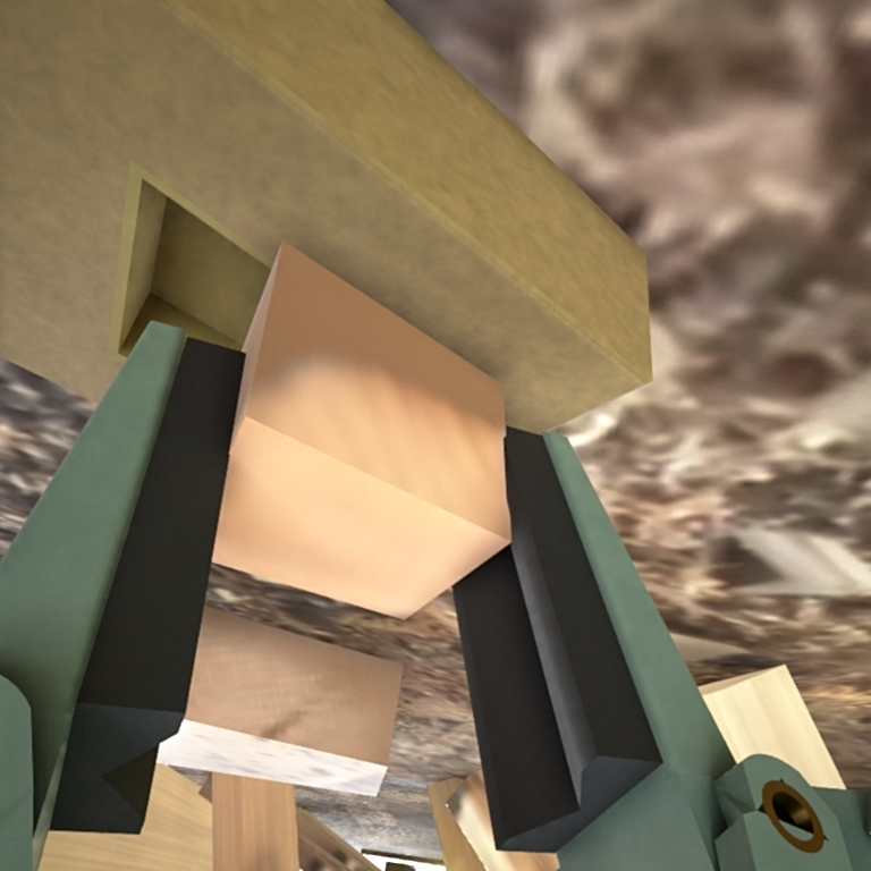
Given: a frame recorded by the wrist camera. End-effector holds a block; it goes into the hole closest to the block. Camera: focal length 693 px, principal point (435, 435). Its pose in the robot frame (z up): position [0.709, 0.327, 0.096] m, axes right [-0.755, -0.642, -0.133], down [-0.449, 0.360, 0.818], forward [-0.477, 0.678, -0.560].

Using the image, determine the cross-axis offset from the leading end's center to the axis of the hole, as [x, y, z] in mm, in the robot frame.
[14.5, 10.9, 0.0]

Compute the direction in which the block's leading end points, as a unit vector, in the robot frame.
[0.09, 0.08, -0.99]

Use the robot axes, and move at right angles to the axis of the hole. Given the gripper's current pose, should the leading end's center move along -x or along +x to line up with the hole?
+x

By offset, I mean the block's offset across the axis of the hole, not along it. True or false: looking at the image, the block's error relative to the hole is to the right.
True

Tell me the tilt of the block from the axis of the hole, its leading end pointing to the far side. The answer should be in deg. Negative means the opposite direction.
2

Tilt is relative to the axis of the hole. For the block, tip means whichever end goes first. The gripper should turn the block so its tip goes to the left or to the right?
So the tip goes to the right.

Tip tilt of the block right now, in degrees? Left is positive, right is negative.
+6°

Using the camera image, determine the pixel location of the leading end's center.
(360, 388)

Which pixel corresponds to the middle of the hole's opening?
(251, 349)

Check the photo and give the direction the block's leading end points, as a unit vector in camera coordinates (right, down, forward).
[0.01, -0.82, 0.57]

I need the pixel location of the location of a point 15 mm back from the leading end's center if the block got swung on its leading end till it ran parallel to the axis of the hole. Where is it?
(339, 472)

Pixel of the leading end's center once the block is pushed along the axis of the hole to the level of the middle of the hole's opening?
(365, 366)
